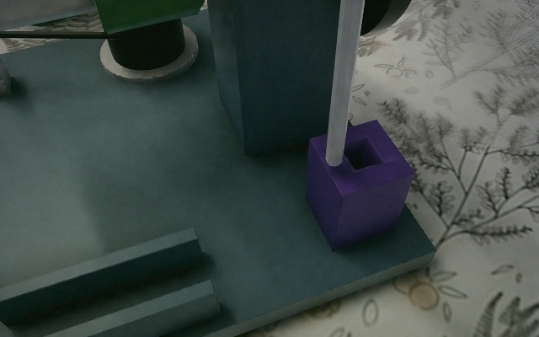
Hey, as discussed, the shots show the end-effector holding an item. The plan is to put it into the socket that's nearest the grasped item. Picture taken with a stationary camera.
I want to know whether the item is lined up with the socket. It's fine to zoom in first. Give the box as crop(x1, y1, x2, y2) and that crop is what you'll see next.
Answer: crop(260, 60, 430, 230)
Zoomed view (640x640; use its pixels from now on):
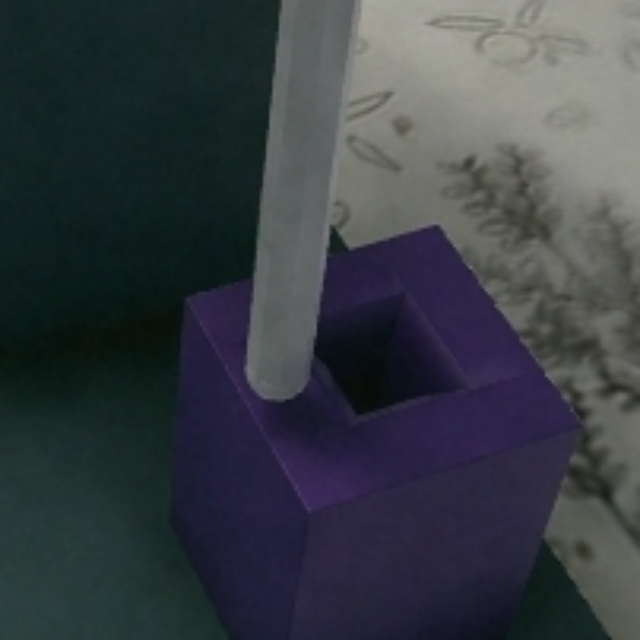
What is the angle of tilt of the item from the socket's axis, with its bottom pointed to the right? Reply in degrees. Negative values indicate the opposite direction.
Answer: 1
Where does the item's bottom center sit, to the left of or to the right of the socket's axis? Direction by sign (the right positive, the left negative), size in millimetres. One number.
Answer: -8.1
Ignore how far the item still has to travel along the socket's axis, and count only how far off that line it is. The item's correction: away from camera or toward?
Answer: Away from the camera.
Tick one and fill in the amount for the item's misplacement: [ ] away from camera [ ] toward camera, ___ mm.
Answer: Toward camera, 7.7 mm
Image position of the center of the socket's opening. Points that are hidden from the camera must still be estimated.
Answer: (377, 358)
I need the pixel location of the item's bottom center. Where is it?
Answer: (275, 389)
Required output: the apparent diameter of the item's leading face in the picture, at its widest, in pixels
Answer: 57 px
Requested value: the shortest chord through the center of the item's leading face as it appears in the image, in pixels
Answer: 43 px
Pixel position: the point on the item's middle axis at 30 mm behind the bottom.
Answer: (307, 120)
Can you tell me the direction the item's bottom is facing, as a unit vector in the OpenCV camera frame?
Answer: [0.03, 0.63, 0.77]
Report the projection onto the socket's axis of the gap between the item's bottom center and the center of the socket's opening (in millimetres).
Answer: 2.7 mm
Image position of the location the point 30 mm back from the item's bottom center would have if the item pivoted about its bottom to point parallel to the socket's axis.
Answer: (311, 123)
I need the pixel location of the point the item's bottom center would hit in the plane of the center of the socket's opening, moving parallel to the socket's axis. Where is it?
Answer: (272, 409)
